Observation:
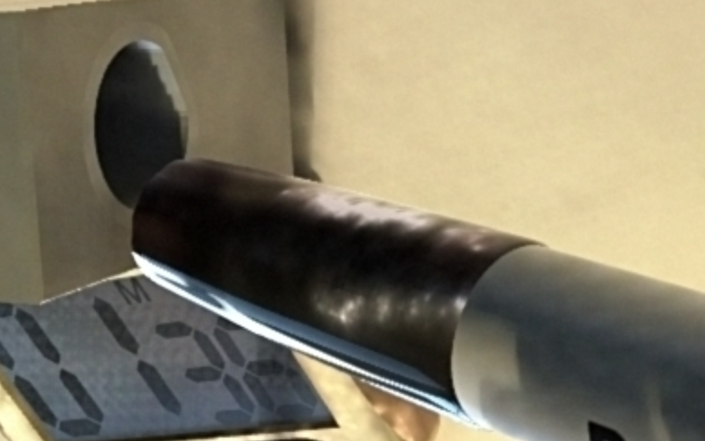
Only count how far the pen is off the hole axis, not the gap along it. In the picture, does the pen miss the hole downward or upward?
It misses downward in the picture.
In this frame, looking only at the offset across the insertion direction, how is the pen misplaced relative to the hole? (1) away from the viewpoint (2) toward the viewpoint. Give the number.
2
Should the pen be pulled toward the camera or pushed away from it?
pushed
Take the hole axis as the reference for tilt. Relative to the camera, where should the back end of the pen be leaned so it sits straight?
Away from the camera
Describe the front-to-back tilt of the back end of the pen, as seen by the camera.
Leaning toward the camera
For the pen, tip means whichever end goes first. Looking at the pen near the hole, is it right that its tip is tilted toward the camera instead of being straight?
No
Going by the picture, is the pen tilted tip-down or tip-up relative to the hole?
tip-up
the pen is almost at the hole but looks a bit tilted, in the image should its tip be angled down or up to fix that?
its tip should be angled down.
